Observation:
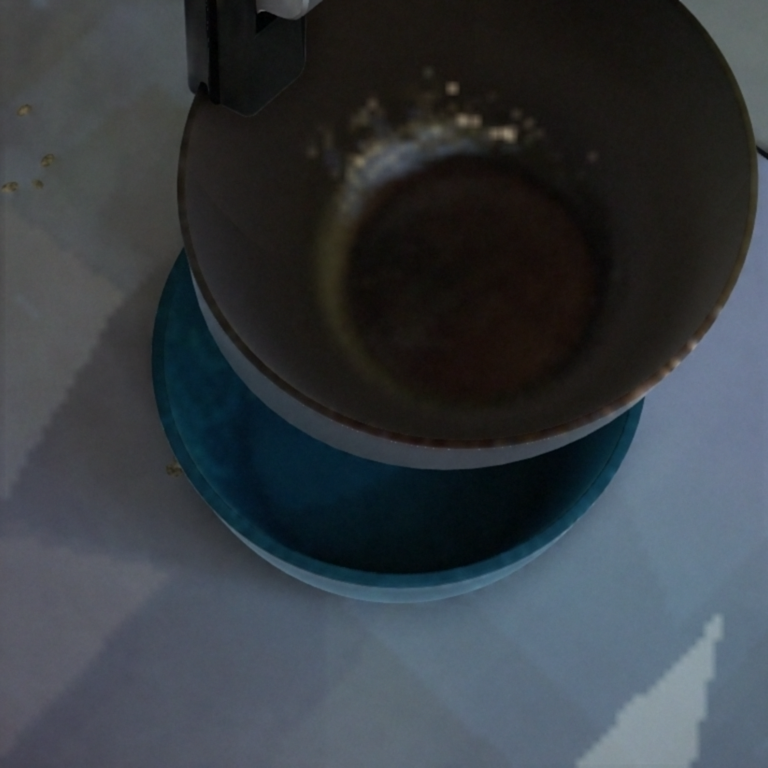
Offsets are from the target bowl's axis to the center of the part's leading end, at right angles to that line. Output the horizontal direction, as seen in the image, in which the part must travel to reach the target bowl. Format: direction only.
left
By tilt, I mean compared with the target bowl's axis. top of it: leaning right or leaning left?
left
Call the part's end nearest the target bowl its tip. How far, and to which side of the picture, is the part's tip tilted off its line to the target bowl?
3° to the right
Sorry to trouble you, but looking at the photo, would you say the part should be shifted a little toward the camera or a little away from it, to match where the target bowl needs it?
toward
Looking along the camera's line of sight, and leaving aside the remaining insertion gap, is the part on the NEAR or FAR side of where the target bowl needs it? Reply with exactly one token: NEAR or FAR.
FAR
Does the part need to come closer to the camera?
Yes.
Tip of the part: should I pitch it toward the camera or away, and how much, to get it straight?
Toward, 4°
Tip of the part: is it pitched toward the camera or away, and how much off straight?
Away, 4°
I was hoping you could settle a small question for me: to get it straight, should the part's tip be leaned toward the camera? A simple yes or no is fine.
Yes
